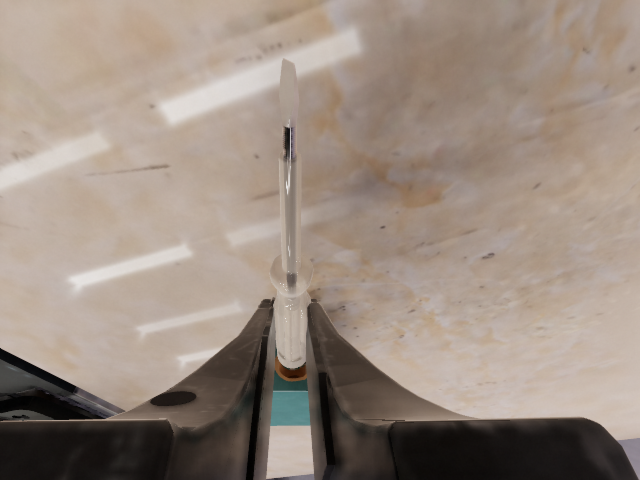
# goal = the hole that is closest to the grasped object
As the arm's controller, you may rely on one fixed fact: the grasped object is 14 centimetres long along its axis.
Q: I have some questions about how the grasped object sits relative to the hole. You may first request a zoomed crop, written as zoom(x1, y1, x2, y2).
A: zoom(220, 270, 380, 430)
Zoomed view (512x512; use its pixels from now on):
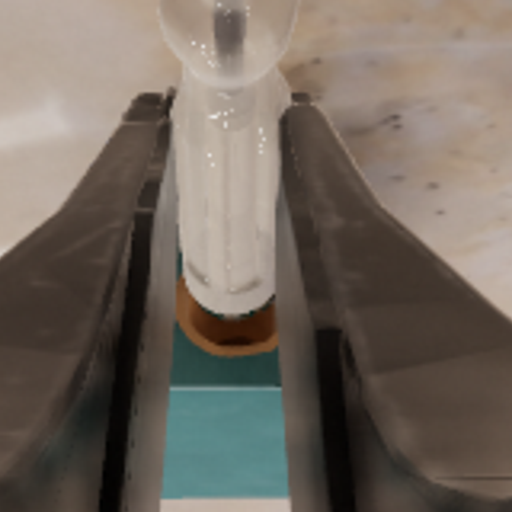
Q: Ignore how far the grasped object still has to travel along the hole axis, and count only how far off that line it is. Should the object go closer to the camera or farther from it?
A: Farther
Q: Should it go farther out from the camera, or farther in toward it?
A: Farther out from the camera, 2.1 mm.
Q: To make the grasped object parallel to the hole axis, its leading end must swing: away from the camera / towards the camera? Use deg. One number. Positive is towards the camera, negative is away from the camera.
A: 5.0
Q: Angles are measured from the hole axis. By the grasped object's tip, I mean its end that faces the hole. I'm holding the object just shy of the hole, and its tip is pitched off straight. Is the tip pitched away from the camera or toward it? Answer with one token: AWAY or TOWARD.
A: AWAY
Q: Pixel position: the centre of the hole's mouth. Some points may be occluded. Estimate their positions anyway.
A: (236, 299)
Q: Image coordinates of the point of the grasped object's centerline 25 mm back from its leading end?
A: (232, 208)
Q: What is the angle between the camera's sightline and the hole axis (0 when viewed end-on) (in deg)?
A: 26.0
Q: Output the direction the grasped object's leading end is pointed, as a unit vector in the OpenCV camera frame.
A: [-0.05, 0.64, 0.77]
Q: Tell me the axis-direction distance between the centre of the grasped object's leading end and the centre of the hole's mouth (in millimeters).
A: 9.7
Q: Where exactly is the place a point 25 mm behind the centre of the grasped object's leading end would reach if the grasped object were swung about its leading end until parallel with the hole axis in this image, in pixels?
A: (230, 194)
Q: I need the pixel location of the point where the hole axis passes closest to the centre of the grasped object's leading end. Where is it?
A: (235, 269)
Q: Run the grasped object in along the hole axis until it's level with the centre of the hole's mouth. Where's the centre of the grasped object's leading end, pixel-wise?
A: (234, 312)
